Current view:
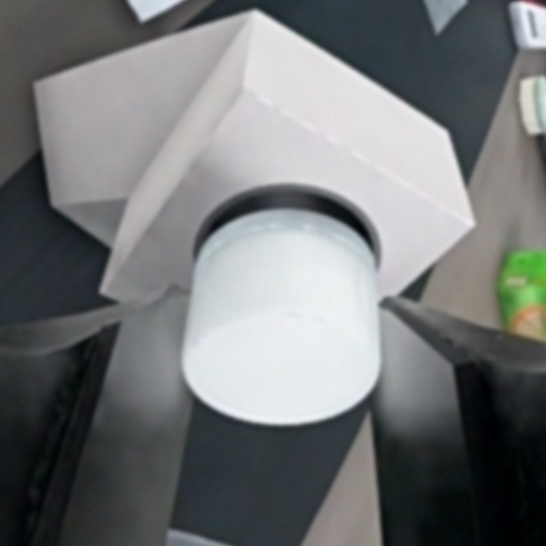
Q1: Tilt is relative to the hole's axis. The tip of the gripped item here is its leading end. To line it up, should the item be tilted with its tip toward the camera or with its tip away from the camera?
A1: Tilt it 2° with its tip away from the camera.
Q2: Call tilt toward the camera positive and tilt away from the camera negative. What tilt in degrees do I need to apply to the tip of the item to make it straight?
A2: -2°
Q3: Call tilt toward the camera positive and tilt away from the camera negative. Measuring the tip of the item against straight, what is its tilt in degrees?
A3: +2°
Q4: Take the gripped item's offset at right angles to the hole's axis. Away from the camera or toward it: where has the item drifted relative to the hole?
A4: Toward it
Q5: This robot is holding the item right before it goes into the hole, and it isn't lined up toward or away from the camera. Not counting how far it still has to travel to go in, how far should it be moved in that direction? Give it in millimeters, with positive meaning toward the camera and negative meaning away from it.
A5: -3 mm
